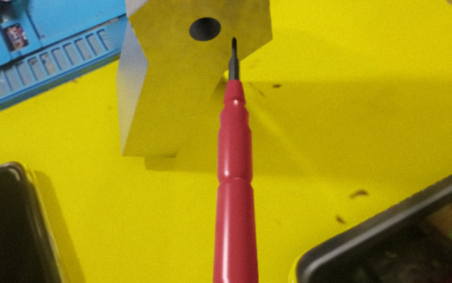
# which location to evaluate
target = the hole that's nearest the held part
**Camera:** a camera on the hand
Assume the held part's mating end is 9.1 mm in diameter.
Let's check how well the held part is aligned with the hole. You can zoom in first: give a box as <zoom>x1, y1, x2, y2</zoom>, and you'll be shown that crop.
<zoom>190, 0, 320, 130</zoom>
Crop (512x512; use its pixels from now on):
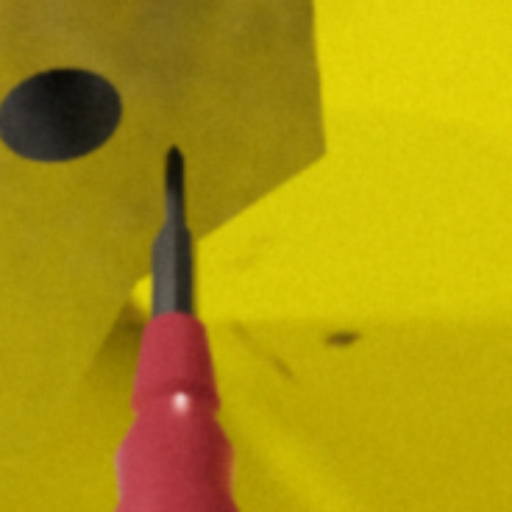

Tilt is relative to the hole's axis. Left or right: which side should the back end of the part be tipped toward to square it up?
Right

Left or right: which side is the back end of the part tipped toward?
Left

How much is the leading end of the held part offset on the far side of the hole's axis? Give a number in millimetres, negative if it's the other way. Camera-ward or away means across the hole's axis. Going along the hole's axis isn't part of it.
+4.4

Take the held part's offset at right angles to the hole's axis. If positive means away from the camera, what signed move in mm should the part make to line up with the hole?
-4.4 mm

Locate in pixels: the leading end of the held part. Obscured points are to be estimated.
(174, 144)

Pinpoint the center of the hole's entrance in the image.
(59, 116)

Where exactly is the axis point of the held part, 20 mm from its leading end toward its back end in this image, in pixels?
(175, 332)

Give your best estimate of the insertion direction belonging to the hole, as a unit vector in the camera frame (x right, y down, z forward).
[-0.18, -0.84, 0.51]

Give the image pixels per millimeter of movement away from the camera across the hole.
8.8

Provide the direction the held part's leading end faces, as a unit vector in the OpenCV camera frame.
[0.00, -0.86, 0.51]

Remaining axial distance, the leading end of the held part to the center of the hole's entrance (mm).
2.0 mm

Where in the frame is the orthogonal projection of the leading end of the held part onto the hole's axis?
(63, 133)

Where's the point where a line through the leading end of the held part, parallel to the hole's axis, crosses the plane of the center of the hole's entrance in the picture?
(169, 127)
